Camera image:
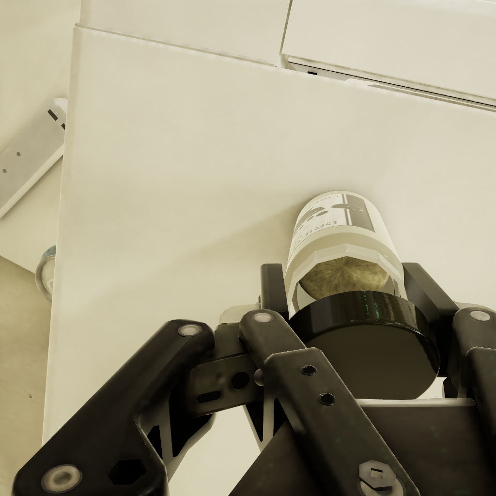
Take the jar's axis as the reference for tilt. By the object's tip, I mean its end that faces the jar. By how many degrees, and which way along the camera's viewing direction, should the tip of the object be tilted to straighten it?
23° away from the camera

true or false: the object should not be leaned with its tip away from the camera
false

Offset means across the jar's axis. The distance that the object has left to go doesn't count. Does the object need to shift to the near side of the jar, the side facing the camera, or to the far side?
near

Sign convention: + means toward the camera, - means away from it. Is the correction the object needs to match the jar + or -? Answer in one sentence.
The correction is +.

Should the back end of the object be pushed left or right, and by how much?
Left, 4°

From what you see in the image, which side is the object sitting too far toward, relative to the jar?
The right

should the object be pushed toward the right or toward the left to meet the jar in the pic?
toward the left
